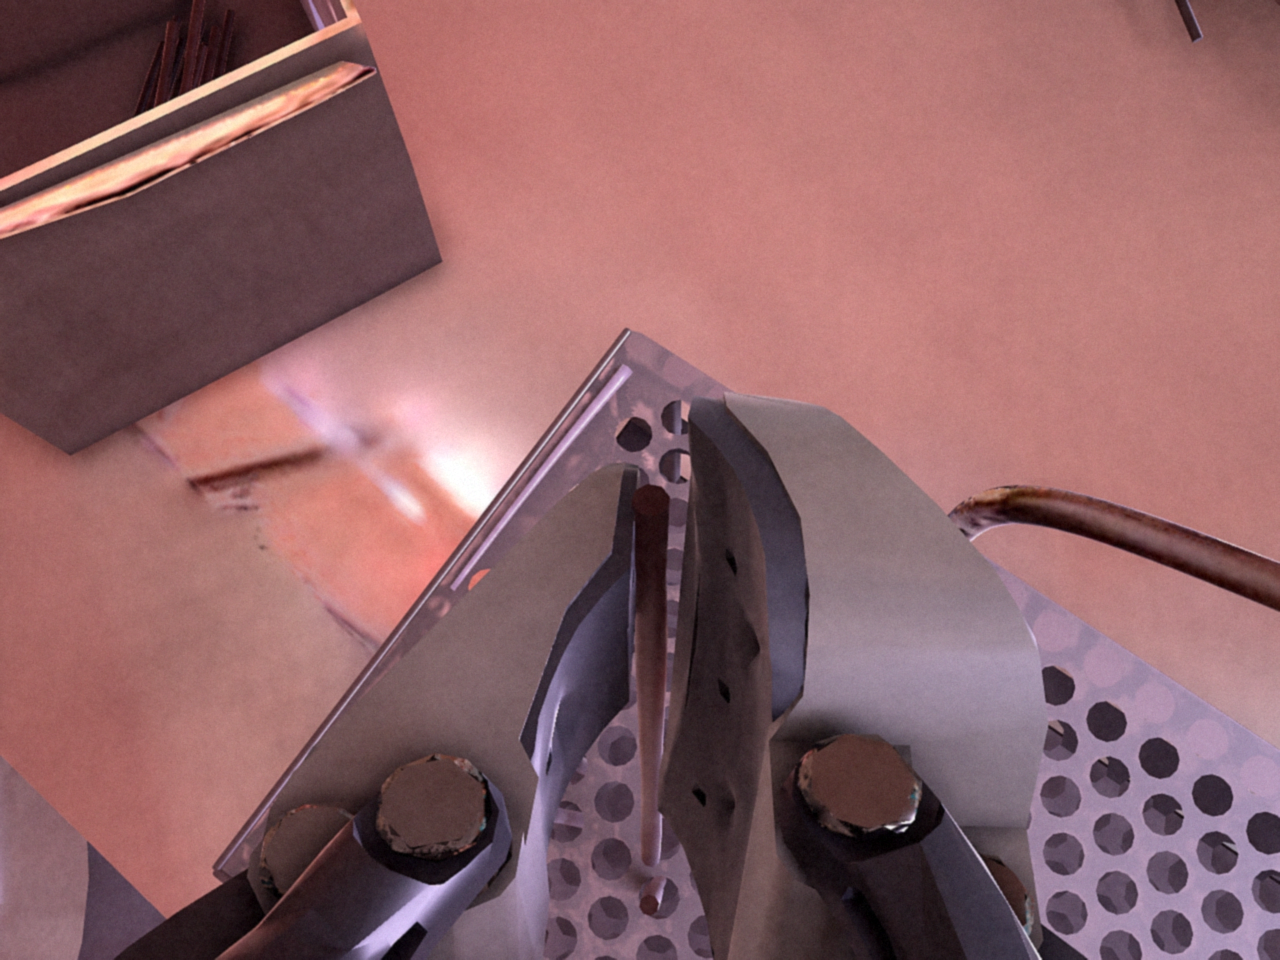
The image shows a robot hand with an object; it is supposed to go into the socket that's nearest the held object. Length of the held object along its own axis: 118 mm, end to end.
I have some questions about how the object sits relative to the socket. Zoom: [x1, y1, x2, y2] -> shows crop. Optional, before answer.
[580, 790, 720, 930]
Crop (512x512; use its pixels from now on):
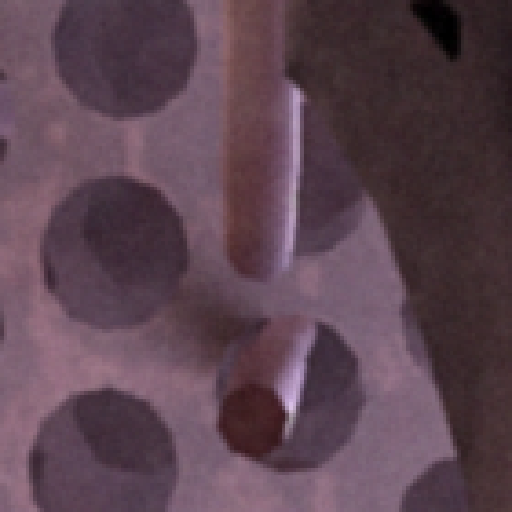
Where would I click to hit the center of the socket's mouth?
(299, 180)
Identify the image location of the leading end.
(259, 247)
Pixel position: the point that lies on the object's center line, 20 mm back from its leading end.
(259, 120)
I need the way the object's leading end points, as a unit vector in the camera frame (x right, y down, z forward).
[0.01, 0.55, 0.83]
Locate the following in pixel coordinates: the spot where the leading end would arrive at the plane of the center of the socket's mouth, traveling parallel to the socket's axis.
(268, 226)
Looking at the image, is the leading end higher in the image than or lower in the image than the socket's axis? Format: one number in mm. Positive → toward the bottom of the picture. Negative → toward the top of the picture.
2.4
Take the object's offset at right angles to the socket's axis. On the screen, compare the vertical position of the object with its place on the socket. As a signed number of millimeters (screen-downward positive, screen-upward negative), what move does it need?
-2.4 mm
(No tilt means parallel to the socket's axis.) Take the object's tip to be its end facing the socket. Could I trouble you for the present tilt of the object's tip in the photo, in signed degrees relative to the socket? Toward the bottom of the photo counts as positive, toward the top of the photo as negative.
+18.3°
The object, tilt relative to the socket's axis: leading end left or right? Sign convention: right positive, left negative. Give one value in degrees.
-1.2
